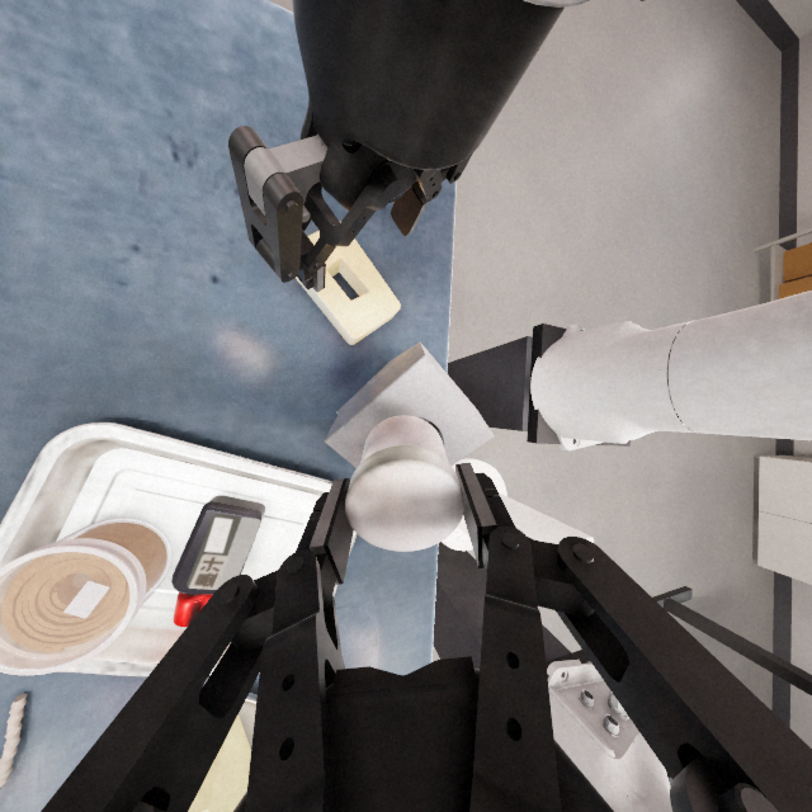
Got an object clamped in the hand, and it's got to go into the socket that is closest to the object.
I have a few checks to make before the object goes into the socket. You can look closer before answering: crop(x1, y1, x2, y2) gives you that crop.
crop(220, 310, 490, 580)
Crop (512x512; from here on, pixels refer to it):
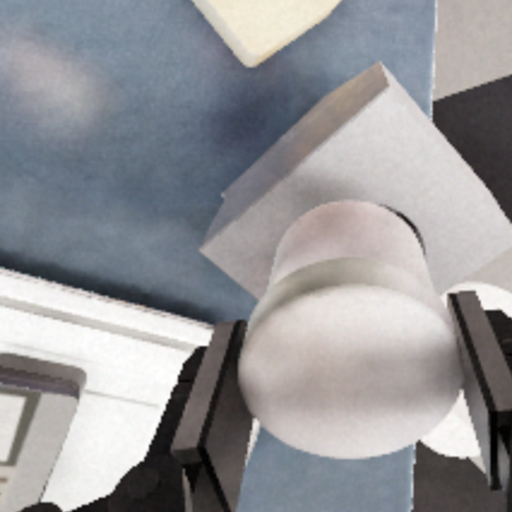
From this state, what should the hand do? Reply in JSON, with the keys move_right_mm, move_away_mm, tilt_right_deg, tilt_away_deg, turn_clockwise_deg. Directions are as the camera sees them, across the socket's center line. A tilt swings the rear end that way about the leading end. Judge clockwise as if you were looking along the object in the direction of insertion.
{"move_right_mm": 4.3, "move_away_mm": 21.1, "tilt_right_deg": 0, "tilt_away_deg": 0, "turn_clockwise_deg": 0}
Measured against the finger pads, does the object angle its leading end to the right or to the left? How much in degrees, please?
0°
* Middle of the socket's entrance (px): [361, 259]
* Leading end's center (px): [349, 263]
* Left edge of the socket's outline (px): [296, 262]
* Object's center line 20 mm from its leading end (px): [350, 302]
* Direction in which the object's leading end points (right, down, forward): [-0.02, -0.40, 0.91]
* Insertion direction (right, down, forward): [-0.01, -0.41, 0.91]
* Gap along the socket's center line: 34 mm
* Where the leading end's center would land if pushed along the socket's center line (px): [348, 214]
